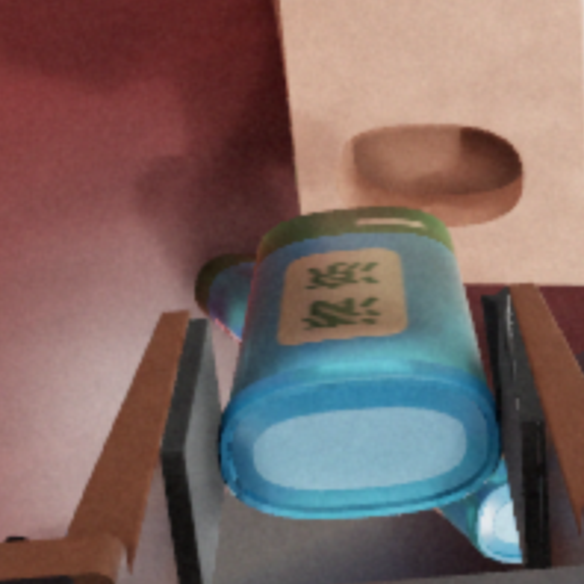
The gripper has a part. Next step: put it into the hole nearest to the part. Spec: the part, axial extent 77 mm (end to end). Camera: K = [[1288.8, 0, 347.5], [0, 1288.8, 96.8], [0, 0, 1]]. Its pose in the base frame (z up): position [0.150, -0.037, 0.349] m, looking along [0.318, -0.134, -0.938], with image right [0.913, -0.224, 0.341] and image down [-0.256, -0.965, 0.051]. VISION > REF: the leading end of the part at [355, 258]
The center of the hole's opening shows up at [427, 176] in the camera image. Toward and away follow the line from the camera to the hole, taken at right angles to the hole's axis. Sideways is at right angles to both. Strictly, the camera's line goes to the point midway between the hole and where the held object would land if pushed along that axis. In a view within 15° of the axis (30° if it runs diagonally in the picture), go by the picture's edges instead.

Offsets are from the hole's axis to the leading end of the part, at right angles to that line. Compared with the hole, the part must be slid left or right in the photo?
Right

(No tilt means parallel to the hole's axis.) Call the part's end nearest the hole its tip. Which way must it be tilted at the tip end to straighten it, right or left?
right

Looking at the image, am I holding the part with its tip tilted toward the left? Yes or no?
Yes

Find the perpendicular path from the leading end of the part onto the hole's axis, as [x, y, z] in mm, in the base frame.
[7.8, 1.3, 5.5]

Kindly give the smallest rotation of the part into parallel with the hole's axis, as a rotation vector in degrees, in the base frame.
[2, -12, 0]

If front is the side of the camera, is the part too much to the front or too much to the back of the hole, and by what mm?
Too much to the back, 7 mm.

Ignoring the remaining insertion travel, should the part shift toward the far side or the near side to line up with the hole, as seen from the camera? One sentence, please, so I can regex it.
It should shift toward the near side.

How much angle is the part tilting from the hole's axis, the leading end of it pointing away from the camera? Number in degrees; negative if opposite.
8.6

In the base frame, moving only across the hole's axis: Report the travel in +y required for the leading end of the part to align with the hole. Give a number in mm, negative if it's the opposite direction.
1
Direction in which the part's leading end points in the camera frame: [0.00, -0.23, 0.97]
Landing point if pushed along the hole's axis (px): [388, 188]
